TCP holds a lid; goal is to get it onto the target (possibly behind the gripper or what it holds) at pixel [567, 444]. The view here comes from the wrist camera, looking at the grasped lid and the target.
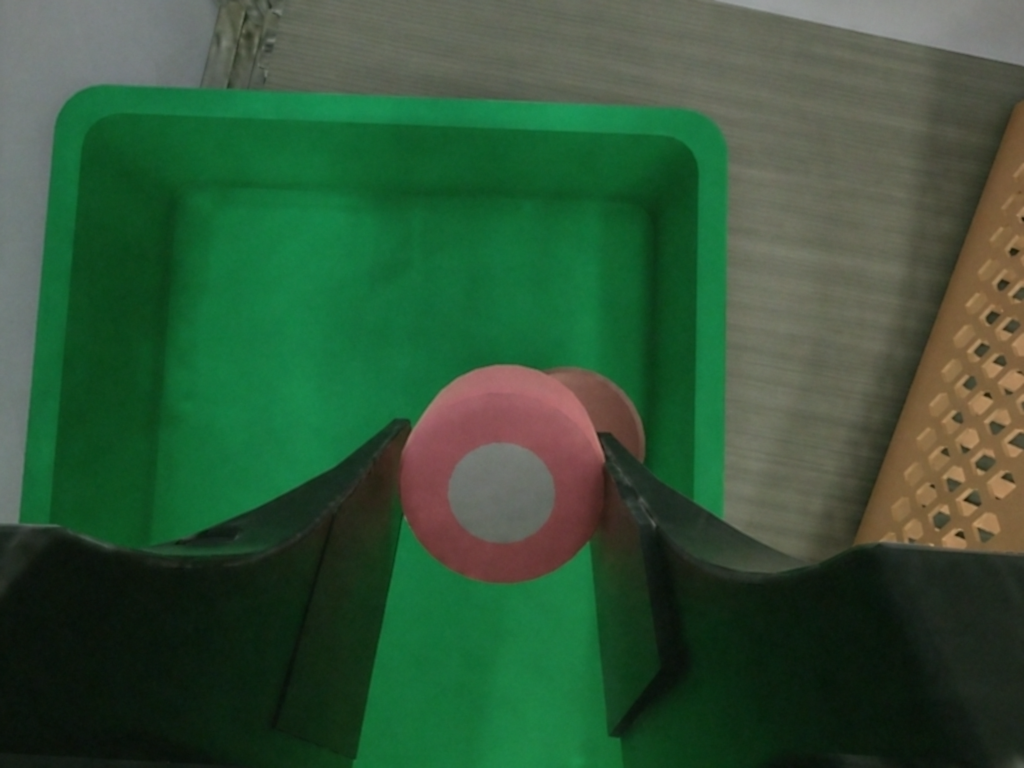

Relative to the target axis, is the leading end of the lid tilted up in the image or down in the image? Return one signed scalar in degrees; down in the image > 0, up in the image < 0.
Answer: -16
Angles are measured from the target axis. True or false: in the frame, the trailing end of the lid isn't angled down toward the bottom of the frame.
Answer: False
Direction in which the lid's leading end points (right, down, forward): [0.03, -0.21, 0.98]
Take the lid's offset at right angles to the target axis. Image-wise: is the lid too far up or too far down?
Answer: Too far down
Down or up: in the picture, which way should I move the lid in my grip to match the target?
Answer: up
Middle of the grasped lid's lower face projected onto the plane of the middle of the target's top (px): [506, 451]
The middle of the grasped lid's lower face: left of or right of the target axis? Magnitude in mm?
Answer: Left, 16.0 mm
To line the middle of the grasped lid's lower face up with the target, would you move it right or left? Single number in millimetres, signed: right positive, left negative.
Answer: 16.0
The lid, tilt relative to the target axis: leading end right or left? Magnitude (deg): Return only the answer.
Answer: Right, 2°
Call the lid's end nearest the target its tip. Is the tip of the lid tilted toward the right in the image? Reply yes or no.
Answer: yes
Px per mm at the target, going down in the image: 3.8
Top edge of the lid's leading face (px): [505, 364]
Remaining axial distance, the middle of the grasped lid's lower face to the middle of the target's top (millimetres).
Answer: Unclear from nearly end-on: about 7 to 24 mm. A look from the side would settle it.
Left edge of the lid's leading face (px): [416, 452]
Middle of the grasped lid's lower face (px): [506, 453]
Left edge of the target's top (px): [487, 445]
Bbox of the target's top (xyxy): [488, 366, 645, 524]
